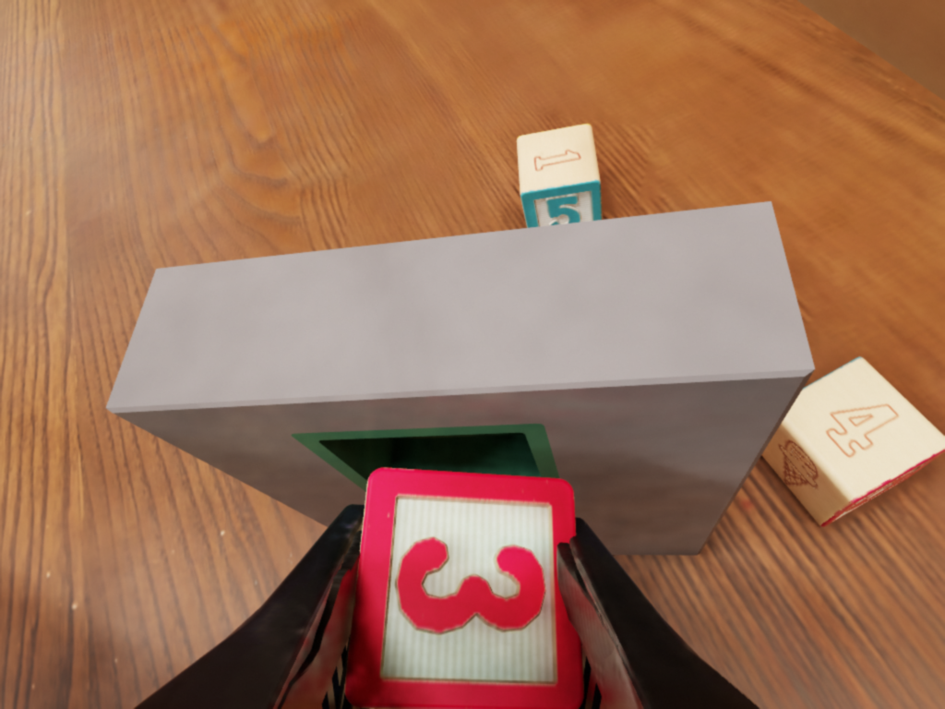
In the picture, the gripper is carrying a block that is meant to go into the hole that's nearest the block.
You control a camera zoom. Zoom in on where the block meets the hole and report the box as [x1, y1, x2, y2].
[220, 159, 770, 709]
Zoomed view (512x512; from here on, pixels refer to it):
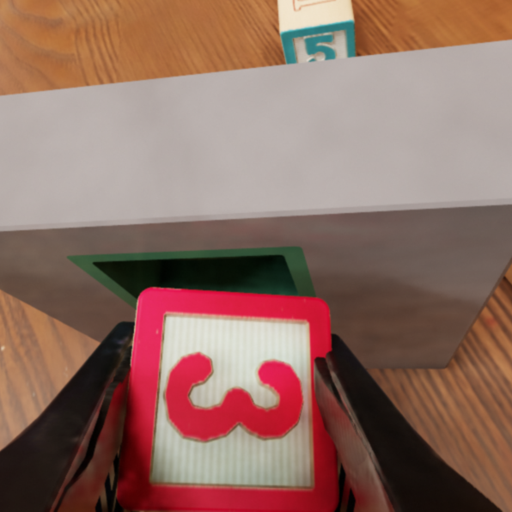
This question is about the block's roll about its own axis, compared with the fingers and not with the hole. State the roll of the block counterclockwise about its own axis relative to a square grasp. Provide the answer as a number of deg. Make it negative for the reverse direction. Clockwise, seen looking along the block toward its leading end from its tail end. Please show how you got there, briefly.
Across its leading end, its midline runs from [142, 310] to [306, 320]
Square in the fingers, that would run from [143, 312] to [308, 318]
So it's rolled about 6° clockwise
=> -6
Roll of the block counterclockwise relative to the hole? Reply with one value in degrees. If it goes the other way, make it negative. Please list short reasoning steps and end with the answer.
Across its leading end, its midline runs from [142, 310] to [306, 320]
Matched to the hole, that would run from [147, 317] to [308, 313]
So it's rolled about 19° clockwise
=> -19
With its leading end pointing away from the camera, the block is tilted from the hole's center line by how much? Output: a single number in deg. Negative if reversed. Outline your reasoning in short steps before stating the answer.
If it were straight, the block would be seen about 75° from end-on
It's seen about 76° from end-on
Its tail end leans 76 - 75 = 1° away from the camera, so its leading end points toward the camera
=> -1
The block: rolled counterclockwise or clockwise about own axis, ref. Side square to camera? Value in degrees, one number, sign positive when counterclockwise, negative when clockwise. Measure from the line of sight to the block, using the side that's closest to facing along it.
-6
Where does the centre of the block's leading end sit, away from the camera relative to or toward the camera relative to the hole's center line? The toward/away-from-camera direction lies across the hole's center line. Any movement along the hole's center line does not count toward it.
Toward
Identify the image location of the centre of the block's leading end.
[225, 315]
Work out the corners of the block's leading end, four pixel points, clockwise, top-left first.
[140, 284], [329, 296], [289, 338], [144, 330]
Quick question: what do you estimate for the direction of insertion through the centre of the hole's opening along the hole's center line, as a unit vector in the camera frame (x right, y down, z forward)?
[0.04, -0.88, 0.47]
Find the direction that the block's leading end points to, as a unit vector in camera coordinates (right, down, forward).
[0.03, -0.88, 0.47]
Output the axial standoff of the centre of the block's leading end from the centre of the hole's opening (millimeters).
8.0 mm
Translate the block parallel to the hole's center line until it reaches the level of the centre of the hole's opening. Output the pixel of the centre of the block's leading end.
[227, 272]
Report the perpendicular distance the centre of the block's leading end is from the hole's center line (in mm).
11.9 mm
